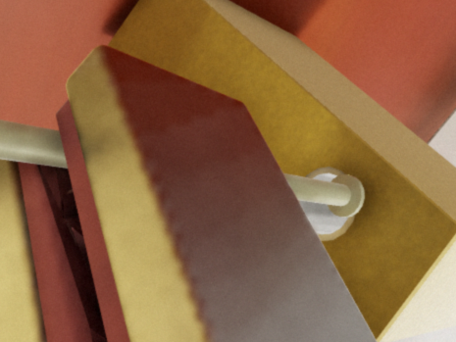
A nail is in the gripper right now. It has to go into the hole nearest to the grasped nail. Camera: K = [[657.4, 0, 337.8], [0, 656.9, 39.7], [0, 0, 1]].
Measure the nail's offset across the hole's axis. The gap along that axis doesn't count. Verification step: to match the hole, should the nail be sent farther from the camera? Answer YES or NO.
YES

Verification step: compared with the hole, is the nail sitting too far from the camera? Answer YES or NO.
NO

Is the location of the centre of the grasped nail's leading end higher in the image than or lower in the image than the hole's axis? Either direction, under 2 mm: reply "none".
none

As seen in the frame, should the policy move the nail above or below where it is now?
Below

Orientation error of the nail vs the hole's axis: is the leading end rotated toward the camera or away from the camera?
toward

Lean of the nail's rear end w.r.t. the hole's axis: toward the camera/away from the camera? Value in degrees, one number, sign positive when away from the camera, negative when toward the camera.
3

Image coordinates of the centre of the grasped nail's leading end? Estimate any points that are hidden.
[346, 195]

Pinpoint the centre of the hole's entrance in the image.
[325, 203]

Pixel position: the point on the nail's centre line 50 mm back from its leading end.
[34, 144]

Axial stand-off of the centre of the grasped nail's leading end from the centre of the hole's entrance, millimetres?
6.2 mm

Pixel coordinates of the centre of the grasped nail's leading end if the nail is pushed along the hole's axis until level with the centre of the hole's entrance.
[365, 199]

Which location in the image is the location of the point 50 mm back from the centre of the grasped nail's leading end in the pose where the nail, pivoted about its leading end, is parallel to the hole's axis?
[57, 144]

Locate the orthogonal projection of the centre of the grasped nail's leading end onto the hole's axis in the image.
[304, 200]

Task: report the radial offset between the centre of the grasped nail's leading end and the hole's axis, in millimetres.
7.0 mm
